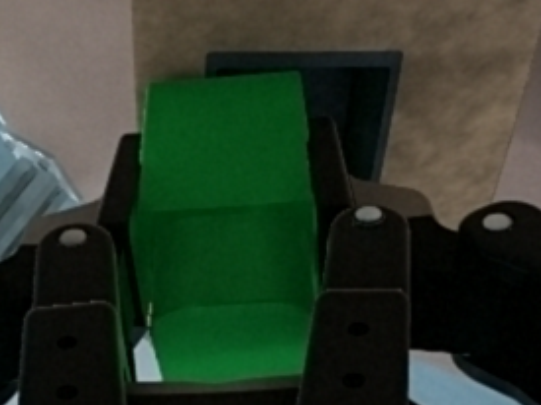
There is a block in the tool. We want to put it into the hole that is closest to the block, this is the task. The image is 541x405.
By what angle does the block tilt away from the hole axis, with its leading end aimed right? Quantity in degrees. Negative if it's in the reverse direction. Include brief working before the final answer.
Leading end at (235, 184)
50 mm back along its center line: (241, 369)
If it were straight, that would be at (245, 371)
The difference has a component of 3.2 px left
At about 5.47 px/mm, that's 3.2 / 5.47 = 0.6 mm
Its rear end leans asin(0.6 / 50) = 1° that way, so its leading end points right
So: 1
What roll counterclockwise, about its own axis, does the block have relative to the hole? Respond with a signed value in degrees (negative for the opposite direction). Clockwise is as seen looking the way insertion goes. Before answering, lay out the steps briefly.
Across its leading end, its midline runs from (166, 189) to (304, 178)
Matched to the hole, that would run from (165, 183) to (304, 184)
So it's rolled about 6° counterclockwise
So: 6
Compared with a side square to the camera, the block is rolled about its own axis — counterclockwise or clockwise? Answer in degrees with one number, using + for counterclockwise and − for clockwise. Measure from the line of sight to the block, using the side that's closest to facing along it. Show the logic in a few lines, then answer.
Across its leading end, its midline runs from (166, 189) to (304, 178)
Square to the camera, that would run from (165, 186) to (304, 181)
So it's rolled about 3° counterclockwise
So: 3
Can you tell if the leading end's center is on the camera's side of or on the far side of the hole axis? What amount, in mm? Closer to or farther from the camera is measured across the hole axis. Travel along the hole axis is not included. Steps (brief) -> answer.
Leading end at (235, 184), hole at (292, 183)
Gap along the axis ≈ 1.7 mm
Pushed straight in, it lands at (234, 179)
Its miss has a component of 9.5 px towards the camera
Scale that way ≈ 3.01 px/mm
Offset = 9.5 / 3.01 = 3.2 mm
So: 3.2 mm to the camera's side
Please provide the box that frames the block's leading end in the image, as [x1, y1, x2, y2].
[146, 69, 308, 274]
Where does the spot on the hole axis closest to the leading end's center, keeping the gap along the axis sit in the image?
(293, 188)
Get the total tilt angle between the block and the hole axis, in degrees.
1
